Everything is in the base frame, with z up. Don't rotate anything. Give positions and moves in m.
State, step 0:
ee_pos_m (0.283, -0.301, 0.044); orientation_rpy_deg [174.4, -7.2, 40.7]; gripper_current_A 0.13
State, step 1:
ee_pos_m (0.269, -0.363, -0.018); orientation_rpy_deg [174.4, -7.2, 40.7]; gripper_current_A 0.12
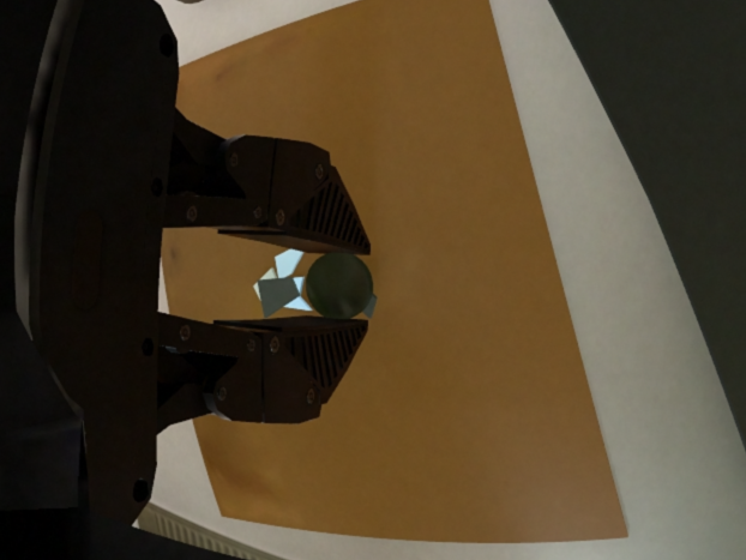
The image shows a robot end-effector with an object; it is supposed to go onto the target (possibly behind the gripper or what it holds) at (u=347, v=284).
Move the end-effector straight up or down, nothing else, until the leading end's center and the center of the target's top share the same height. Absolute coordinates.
(0.269, -0.363, -0.023)
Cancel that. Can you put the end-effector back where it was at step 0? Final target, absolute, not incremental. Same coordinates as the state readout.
(0.283, -0.301, 0.044)
